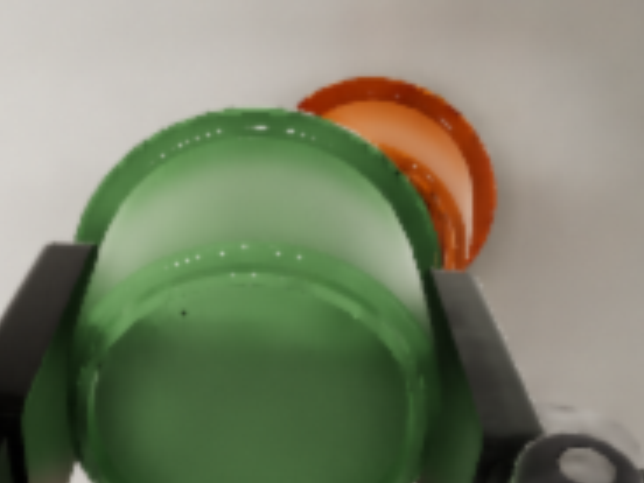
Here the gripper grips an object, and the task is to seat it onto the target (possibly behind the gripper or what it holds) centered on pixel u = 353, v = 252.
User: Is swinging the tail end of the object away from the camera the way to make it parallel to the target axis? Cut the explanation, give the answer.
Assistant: yes
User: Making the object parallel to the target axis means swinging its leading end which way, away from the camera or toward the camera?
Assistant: toward
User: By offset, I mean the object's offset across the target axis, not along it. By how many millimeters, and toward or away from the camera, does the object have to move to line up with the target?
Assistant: 3 mm away from the camera.
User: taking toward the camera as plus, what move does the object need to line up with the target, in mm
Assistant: -3 mm
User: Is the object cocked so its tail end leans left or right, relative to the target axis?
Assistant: right
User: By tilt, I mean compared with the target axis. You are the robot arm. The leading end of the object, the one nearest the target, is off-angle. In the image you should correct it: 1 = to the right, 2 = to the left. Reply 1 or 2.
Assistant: 1
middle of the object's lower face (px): x=256, y=284
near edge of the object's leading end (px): x=328, y=117
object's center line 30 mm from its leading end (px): x=251, y=399
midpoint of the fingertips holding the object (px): x=254, y=313
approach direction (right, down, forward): [0.32, -0.49, 0.81]
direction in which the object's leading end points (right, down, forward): [0.08, -0.50, 0.86]
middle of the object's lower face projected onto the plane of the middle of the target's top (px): x=301, y=209
